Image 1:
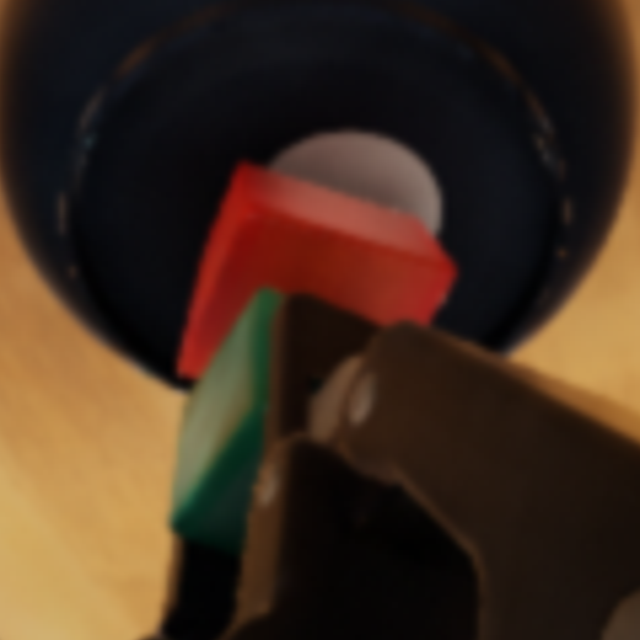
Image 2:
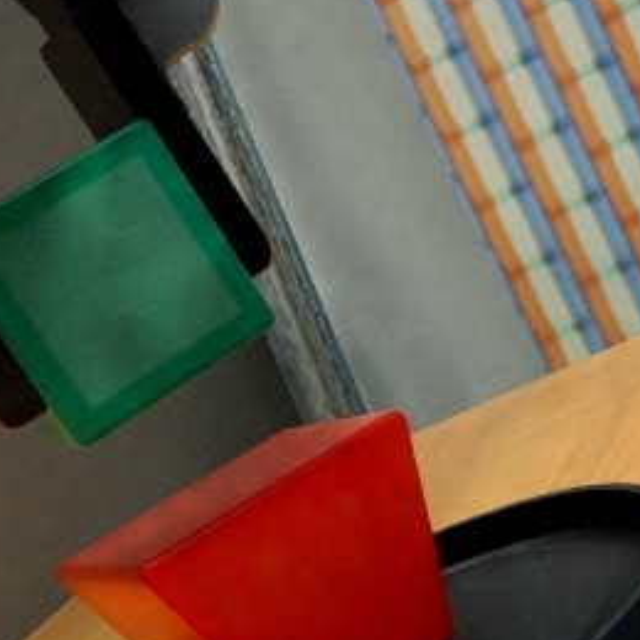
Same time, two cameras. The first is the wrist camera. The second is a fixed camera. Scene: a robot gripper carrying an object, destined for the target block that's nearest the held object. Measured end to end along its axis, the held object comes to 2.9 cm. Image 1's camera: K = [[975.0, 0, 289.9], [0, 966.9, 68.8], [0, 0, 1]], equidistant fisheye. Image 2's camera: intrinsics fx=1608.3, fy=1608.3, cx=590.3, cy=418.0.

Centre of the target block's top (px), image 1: (312, 329)
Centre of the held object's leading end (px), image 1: (294, 378)
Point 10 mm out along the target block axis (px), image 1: (312, 366)
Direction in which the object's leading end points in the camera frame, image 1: [-0.02, -0.34, 0.94]
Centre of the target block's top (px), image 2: (221, 489)
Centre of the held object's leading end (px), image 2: (163, 386)
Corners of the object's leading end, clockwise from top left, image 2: (51, 447), (230, 331), (282, 321), (83, 452)
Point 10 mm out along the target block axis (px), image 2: (184, 423)
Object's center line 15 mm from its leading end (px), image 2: (95, 287)
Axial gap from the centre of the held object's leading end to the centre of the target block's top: 15.7 mm
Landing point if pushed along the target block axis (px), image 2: (223, 492)
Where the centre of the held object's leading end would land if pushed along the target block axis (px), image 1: (295, 318)

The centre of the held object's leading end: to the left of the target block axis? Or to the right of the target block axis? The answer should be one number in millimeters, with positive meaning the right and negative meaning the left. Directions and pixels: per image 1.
-2.9

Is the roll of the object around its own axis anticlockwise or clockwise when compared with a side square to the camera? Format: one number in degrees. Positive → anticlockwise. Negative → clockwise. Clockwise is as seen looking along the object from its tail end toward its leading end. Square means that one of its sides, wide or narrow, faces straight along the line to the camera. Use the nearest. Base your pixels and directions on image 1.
-31

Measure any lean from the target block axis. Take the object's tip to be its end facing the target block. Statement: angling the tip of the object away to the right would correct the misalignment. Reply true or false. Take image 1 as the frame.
true

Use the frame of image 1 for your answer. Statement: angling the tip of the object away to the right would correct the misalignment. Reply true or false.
true

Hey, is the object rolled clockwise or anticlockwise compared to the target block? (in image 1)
Clockwise

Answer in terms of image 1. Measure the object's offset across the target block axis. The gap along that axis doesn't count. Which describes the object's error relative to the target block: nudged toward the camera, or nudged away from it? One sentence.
It's nudged toward the camera.

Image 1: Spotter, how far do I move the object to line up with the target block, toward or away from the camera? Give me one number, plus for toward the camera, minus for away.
-2.4 mm

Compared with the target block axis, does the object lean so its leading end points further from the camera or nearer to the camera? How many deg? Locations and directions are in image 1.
4 degrees further

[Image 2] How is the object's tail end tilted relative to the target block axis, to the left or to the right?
Left

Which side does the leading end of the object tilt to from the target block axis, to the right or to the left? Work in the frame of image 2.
Right
